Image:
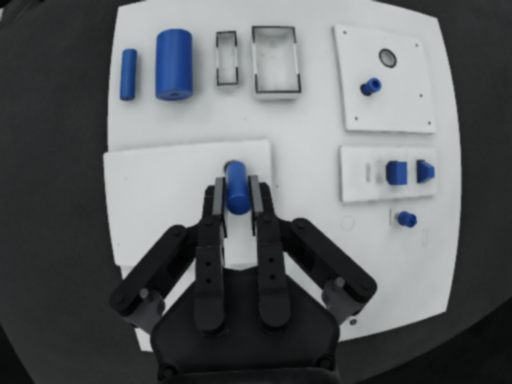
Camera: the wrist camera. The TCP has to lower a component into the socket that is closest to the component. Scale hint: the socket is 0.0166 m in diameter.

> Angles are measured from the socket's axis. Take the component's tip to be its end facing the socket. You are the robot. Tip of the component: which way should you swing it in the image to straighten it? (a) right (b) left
a
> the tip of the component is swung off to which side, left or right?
left
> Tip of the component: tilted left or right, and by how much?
Left by 3°
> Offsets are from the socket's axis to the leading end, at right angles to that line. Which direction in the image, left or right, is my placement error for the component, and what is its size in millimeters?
Right, 3 mm
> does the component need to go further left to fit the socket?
yes
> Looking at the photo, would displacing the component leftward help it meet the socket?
Yes
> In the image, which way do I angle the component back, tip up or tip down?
Tip down
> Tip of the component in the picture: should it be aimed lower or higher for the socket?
lower
